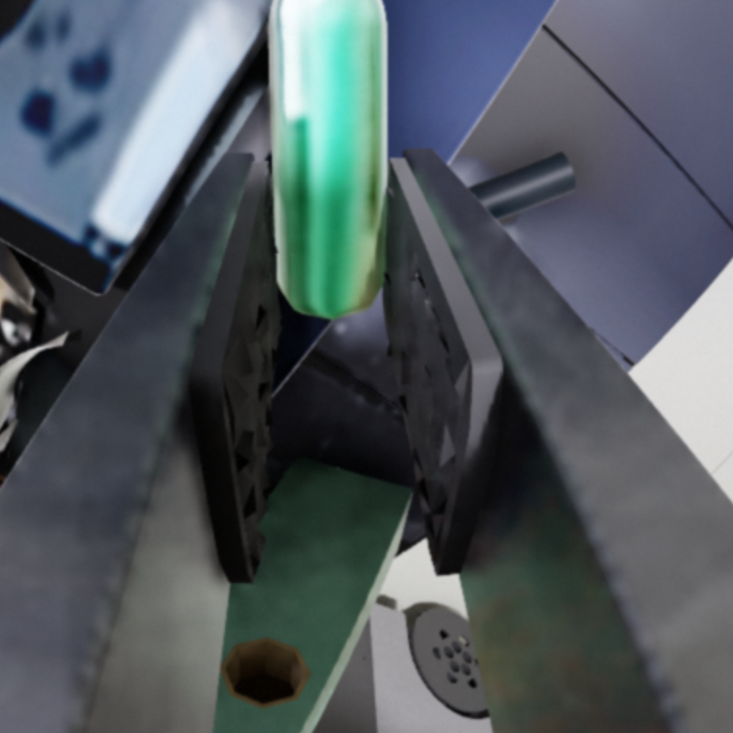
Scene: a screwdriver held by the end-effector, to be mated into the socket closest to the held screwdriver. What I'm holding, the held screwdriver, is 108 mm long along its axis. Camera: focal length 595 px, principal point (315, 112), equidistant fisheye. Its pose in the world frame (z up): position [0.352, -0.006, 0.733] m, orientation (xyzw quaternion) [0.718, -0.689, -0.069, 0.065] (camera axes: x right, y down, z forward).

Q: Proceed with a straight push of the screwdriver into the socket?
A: No. Swing the screwdriver's tail end 5° right and 5° away from the camera, pivoting on its leading end. Shift the screwdriver 0.006 m left. Then slide it straight in.
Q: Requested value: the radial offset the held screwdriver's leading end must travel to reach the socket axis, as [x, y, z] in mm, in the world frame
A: [0.2, 5.9, -0.1]
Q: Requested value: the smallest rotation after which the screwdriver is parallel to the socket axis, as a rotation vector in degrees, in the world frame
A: [0, 5, -5]
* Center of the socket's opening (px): (265, 671)
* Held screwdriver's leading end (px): (331, 295)
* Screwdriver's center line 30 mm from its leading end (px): (328, 72)
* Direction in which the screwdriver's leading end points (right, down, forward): [0.02, 0.96, 0.27]
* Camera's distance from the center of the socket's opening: 16.6 cm
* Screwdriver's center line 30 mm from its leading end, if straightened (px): (351, 69)
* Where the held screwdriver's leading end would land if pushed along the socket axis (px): (289, 674)
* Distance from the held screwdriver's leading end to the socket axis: 0.006 m
